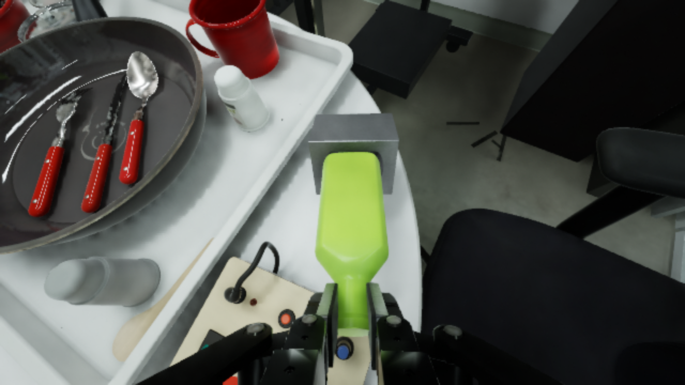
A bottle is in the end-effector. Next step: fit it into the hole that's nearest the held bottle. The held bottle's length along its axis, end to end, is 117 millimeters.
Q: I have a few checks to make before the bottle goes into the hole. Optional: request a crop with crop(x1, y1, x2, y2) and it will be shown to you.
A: crop(170, 45, 510, 385)
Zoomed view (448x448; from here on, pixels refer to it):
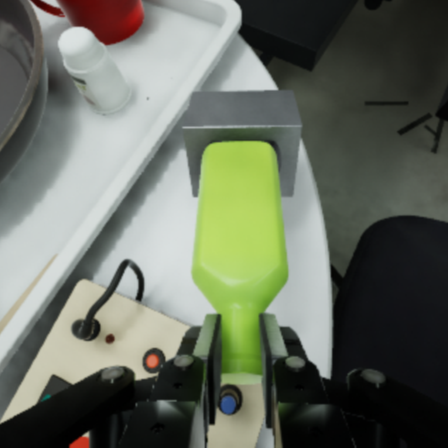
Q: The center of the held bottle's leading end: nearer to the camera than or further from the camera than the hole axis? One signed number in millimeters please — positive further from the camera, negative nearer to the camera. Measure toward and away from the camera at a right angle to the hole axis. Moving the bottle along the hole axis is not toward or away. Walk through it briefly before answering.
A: Leading end at (239, 159), hole at (242, 162)
Gap along the axis ≈ 4.1 mm
Pushed straight in, it lands at (239, 155)
Its miss has a component of 6.7 px nearer to the camera
Scale that way ≈ 1.32 px/mm
Offset = 6.7 / 1.32 = 5.1 mm
Answer: -5.1
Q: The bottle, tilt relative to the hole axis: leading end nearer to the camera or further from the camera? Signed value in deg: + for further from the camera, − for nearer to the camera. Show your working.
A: Leading end at (239, 159)
50 mm back along its center line: (239, 228)
If it were straight, that would be at (237, 218)
The difference has a component of 9.9 px further from the camera
At about 1.38 px/mm, that's 9.9 / 1.38 = 7.2 mm
Its back end leans asin(7.2 / 50) = 8° that way, so its leading end points nearer to the camera
Answer: -8
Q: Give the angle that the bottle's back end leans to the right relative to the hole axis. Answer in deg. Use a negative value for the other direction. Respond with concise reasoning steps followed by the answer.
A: Leading end at (239, 159)
50 mm back along its center line: (239, 228)
If it were straight, that would be at (237, 218)
The difference has a component of 1.9 px to the right
At about 2.02 px/mm, that's 1.9 / 2.02 = 0.9 mm
Its back end leans asin(0.9 / 50) = 1° that way, so its leading end points to the left
Answer: 1
